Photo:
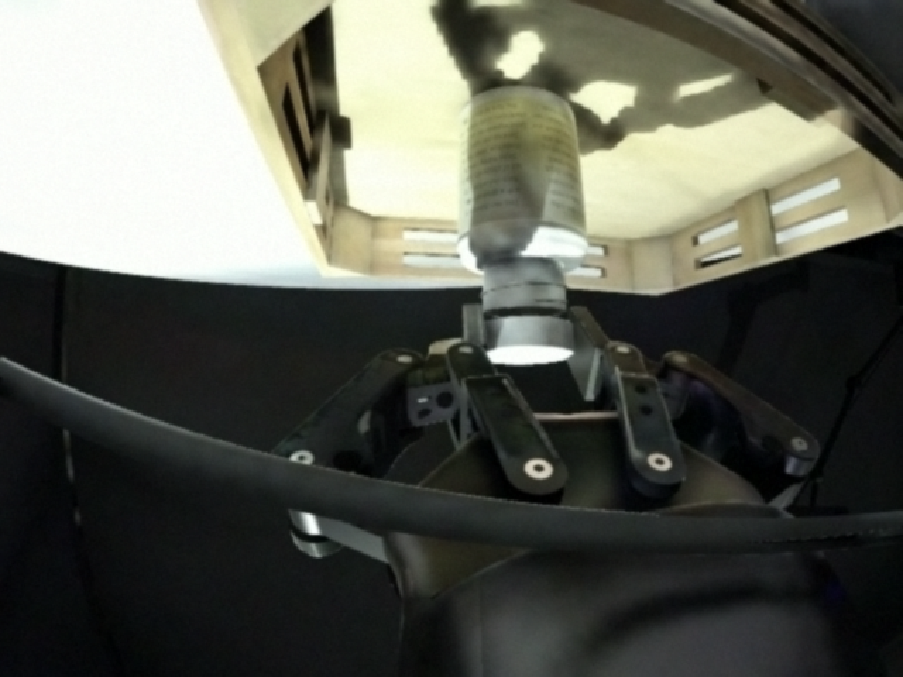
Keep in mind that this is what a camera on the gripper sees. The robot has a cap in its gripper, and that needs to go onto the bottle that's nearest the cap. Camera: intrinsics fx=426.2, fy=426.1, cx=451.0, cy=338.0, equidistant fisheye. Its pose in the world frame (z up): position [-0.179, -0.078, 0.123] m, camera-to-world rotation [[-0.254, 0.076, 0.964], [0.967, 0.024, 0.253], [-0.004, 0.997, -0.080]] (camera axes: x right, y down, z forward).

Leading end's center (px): (524, 328)
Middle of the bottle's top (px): (524, 312)
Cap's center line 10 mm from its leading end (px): (525, 353)
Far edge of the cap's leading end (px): (524, 339)
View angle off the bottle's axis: 82°
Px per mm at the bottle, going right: 2.4
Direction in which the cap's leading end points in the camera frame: [0.01, -0.98, 0.22]
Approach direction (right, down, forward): [0.00, -1.00, 0.08]
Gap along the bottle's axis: 7.1 mm
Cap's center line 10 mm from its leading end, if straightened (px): (524, 353)
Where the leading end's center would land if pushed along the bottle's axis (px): (524, 311)
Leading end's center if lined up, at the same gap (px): (524, 329)
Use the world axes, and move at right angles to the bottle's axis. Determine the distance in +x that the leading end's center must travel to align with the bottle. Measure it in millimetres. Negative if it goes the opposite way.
4.2
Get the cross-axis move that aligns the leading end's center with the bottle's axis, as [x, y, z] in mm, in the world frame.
[4.2, 2.0, 0.0]
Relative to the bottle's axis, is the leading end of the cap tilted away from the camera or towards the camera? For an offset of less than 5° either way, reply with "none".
Away
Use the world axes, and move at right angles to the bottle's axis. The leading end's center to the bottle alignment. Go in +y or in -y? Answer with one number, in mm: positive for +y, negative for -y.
2.0
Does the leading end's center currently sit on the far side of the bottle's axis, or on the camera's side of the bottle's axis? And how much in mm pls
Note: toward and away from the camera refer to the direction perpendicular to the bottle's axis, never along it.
Can't tell exactly from this view: probably between 15.0 mm to the camera's side and 3.0 mm to the far side. I'd look again from closer, or from another side.
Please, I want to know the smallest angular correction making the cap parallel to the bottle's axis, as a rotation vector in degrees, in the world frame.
[-2, 8, 0]
